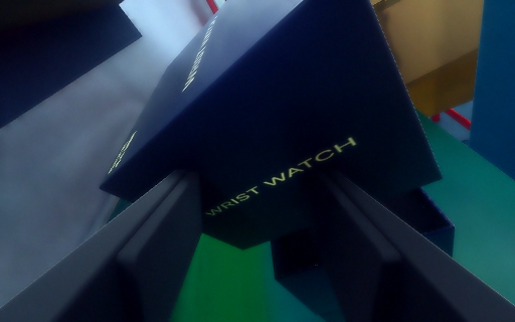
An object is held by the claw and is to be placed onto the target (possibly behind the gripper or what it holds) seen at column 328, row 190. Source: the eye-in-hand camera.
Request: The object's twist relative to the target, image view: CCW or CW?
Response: CW
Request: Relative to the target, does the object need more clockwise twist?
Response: No.
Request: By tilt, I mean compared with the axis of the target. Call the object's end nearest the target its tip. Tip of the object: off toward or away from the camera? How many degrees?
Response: Away, 3°
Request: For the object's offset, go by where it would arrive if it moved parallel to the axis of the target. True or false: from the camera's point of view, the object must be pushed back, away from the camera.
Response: False
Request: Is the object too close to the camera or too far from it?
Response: Too far
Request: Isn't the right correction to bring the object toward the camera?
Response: Yes
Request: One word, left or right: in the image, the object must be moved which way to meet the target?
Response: right
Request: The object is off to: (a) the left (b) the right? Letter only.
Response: a
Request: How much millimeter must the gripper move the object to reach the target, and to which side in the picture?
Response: 2 mm to the right
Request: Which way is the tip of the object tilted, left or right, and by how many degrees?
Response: Right, 14 degrees
